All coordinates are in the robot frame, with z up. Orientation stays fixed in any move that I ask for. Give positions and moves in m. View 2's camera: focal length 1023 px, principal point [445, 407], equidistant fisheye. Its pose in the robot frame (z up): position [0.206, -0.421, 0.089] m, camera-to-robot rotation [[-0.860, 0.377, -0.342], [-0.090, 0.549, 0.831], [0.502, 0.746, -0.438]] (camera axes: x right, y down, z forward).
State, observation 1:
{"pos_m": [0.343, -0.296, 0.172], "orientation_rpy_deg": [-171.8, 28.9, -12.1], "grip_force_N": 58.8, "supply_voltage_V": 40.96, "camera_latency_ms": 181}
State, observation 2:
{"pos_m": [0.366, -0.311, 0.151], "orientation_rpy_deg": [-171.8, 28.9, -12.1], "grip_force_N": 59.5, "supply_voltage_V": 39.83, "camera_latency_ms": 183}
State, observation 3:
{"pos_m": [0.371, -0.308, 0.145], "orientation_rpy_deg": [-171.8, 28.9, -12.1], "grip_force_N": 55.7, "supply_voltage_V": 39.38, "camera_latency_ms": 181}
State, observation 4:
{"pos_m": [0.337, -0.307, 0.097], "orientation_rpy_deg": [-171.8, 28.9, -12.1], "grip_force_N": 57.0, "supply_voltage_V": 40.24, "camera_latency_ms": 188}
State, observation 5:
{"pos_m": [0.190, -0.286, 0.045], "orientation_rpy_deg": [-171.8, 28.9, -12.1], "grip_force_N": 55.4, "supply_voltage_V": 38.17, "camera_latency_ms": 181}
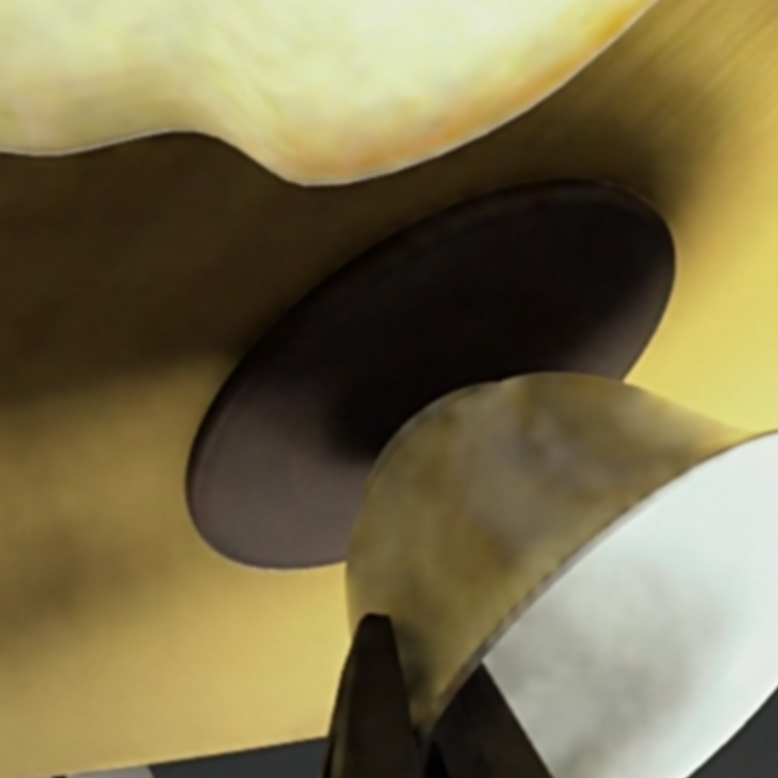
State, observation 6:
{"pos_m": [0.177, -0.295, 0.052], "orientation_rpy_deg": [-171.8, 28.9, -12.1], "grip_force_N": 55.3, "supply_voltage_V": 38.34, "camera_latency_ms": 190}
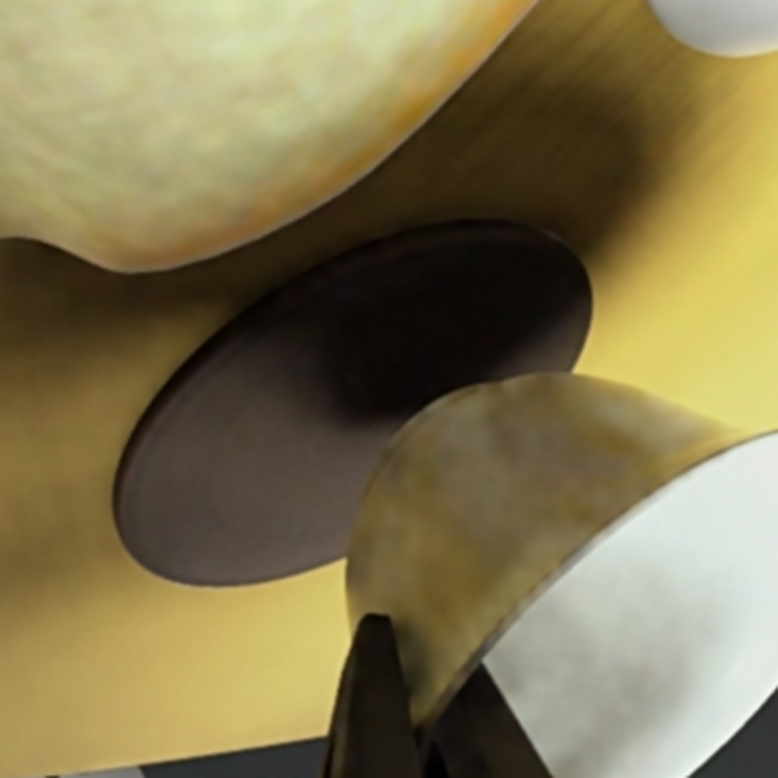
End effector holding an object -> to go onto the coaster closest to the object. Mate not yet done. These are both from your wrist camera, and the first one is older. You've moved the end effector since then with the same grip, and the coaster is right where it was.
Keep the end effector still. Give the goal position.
[0.177, -0.295, 0.052]

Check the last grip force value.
55.3 N
